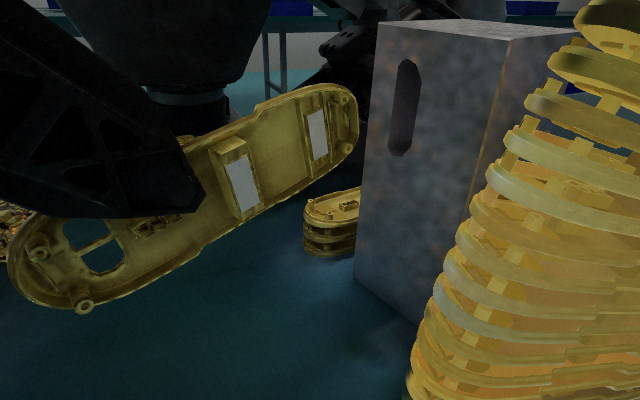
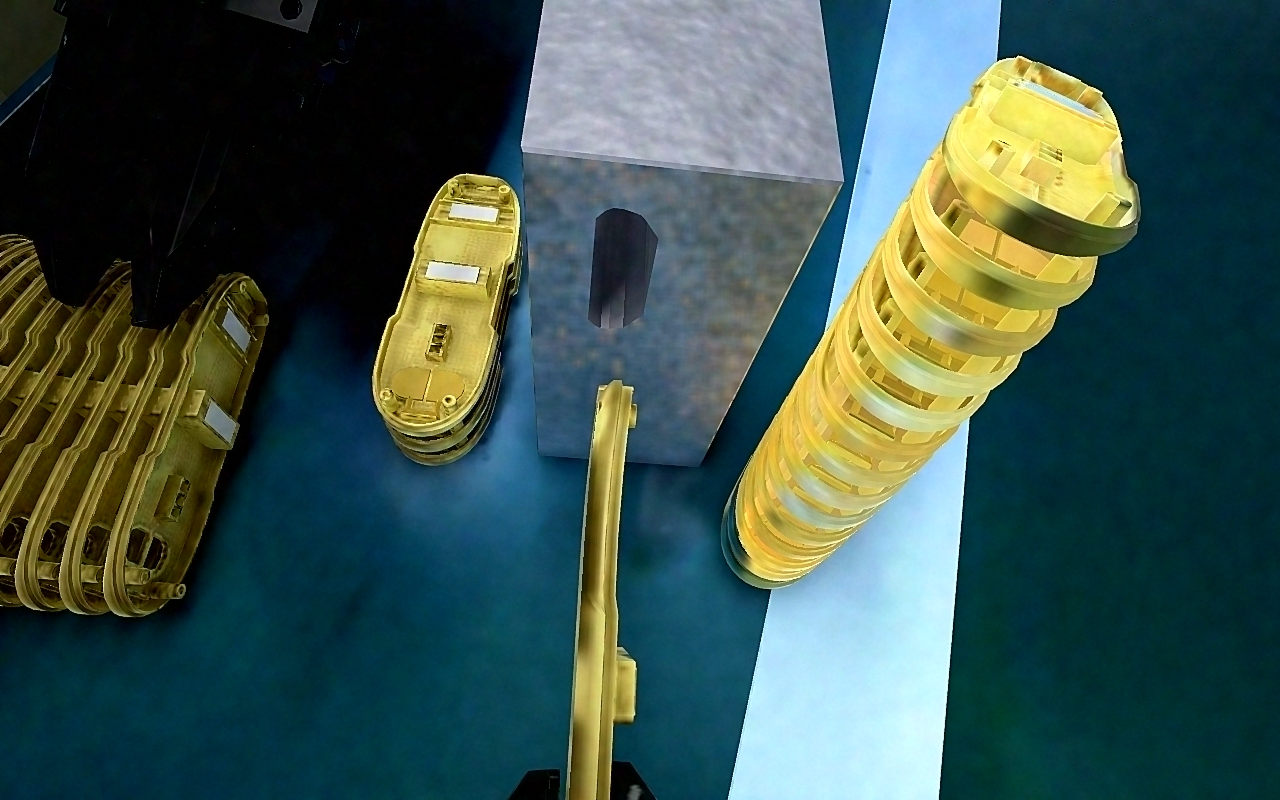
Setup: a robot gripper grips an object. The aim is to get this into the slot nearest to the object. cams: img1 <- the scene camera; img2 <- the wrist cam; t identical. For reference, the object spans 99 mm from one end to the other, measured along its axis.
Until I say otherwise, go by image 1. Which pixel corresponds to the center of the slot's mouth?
(404, 111)
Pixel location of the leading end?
(355, 114)
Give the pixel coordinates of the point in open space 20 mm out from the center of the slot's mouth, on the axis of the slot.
(366, 121)
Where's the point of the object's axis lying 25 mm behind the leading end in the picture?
(296, 146)
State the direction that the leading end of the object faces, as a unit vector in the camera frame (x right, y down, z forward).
[0.75, -0.48, 0.46]
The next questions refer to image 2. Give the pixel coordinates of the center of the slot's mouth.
(620, 276)
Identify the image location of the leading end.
(614, 387)
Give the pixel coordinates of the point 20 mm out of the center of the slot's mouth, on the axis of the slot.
(615, 367)
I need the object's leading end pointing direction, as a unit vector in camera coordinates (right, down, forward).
[0.04, -0.96, 0.26]
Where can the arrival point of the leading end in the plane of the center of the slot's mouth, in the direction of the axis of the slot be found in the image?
(621, 266)
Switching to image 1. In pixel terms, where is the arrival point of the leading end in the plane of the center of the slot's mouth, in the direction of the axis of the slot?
(405, 103)
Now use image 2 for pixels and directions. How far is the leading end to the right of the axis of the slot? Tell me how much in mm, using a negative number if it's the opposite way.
0.0
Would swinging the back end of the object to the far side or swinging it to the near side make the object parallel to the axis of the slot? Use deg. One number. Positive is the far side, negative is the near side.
-12
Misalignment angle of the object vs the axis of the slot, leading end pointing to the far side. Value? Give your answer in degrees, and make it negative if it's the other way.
-12
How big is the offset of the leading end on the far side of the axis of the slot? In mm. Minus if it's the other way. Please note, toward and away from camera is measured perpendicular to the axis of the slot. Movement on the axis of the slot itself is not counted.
-3.1
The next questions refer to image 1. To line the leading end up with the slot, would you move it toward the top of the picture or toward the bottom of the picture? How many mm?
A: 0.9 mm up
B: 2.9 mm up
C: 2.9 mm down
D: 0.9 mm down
C
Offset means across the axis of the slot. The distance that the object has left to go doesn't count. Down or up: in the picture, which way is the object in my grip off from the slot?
up
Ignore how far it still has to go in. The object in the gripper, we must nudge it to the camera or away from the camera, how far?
Away from the camera, 1.2 mm.
